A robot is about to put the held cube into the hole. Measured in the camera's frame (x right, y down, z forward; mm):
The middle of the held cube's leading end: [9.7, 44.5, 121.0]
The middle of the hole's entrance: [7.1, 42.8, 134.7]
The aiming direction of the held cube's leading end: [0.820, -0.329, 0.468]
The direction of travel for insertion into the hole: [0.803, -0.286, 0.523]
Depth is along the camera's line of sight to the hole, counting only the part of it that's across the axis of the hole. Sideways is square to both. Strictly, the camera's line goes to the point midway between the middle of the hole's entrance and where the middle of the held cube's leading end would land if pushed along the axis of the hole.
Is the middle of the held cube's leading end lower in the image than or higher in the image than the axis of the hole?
Lower
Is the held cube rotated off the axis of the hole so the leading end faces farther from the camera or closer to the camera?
Closer
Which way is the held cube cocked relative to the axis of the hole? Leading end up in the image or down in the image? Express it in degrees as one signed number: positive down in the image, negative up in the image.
-1
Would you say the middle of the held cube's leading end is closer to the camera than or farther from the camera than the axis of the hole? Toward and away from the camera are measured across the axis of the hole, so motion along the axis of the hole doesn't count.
Closer
